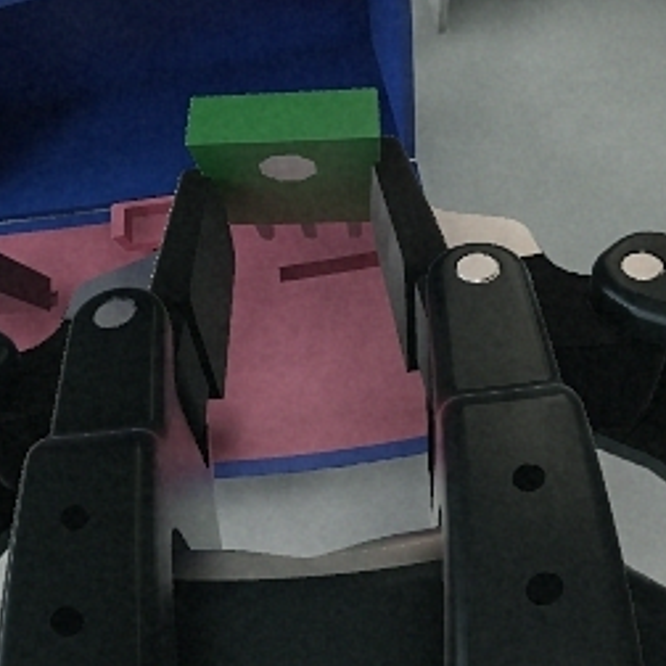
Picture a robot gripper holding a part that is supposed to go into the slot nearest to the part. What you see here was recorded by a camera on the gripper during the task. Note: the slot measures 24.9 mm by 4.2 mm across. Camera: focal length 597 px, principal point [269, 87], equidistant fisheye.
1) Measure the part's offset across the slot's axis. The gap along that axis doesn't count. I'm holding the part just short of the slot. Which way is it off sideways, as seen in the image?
Left.
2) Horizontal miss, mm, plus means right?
-2.3 mm
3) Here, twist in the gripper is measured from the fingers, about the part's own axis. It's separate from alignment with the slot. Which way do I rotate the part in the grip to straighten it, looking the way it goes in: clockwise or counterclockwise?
counterclockwise
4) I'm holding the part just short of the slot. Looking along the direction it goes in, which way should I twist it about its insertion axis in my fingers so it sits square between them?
Counterclockwise
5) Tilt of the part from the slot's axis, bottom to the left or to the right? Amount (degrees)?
left, 1 degree
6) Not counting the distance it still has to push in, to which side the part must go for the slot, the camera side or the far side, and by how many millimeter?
To the camera side, 5.8 mm.
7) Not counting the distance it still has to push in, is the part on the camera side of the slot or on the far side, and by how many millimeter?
On the far side, 5.8 mm.
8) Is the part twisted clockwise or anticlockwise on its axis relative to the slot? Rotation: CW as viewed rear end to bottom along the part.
clockwise
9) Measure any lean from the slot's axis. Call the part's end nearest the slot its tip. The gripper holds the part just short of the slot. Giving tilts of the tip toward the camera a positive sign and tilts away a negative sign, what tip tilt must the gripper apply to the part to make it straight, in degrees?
+2°
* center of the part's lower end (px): [312, 237]
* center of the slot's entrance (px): [330, 266]
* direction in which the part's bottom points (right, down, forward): [0.15, 0.56, 0.81]
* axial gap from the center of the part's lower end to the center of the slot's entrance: 6.8 mm
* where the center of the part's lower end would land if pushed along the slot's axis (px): [315, 247]
